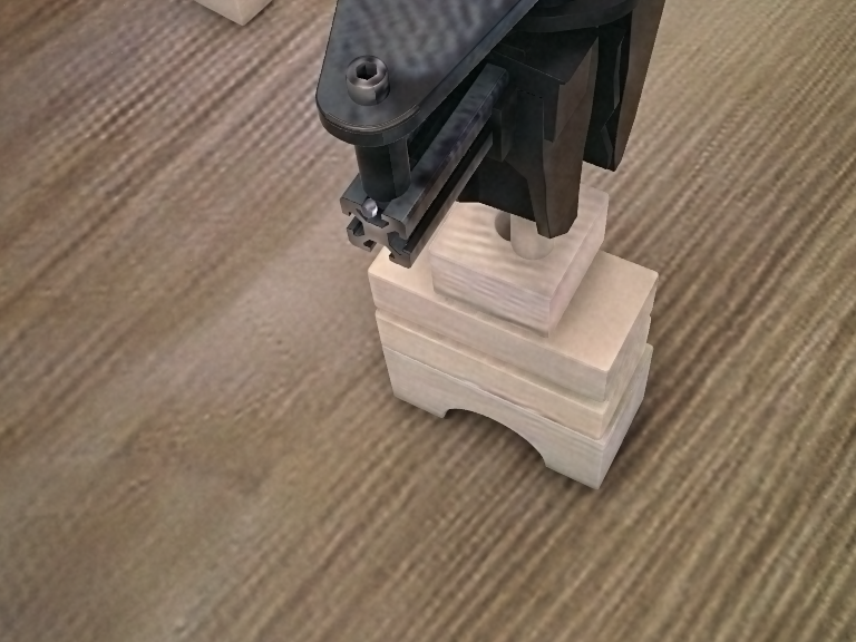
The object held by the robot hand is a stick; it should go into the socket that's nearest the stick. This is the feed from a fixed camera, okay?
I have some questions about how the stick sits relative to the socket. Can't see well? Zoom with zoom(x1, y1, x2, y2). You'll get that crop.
zoom(470, 180, 590, 300)
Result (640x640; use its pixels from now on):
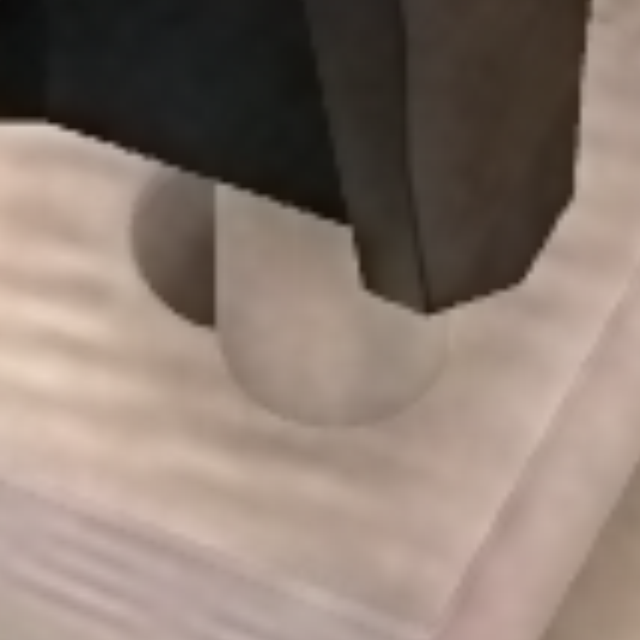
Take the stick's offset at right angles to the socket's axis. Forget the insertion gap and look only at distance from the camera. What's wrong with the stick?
Too close to the camera.
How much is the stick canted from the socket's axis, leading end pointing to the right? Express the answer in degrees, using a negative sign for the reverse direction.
0
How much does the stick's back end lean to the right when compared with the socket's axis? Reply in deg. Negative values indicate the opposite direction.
0
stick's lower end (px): (335, 335)
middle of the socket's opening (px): (255, 230)
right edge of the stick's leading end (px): (454, 336)
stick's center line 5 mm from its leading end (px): (337, 261)
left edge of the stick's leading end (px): (217, 335)
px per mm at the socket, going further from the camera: 20.2
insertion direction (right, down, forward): [0.08, 0.52, 0.85]
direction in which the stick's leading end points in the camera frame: [0.07, 0.51, 0.86]
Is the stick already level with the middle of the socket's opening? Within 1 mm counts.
yes
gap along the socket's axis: 0.3 mm
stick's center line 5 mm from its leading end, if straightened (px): (336, 260)
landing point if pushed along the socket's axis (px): (335, 339)
